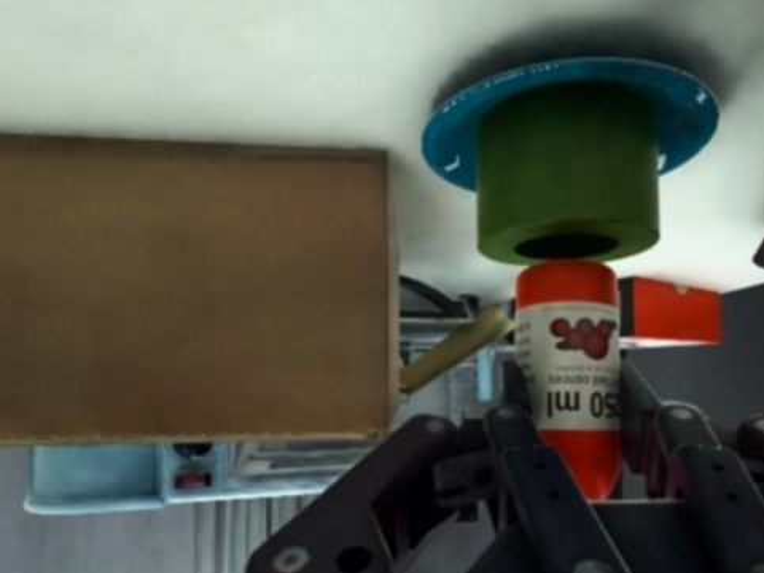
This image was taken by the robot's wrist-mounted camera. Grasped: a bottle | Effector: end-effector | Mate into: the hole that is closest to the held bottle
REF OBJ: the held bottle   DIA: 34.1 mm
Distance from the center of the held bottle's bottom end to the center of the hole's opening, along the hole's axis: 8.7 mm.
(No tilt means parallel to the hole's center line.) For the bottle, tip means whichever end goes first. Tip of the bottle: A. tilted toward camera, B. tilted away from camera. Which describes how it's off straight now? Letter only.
B
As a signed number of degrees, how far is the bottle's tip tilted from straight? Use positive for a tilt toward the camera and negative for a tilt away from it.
-6°
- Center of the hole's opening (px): (565, 248)
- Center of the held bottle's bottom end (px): (565, 271)
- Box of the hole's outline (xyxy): [513, 233, 619, 260]
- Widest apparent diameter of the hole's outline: 106 px
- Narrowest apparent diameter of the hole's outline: 26 px
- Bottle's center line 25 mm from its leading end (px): (566, 344)
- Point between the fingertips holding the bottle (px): (561, 385)
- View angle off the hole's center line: 76°
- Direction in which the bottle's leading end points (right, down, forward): [0.02, -0.99, 0.13]
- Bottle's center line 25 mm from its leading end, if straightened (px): (566, 344)
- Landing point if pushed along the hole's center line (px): (565, 246)
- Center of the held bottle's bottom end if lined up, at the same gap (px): (565, 273)
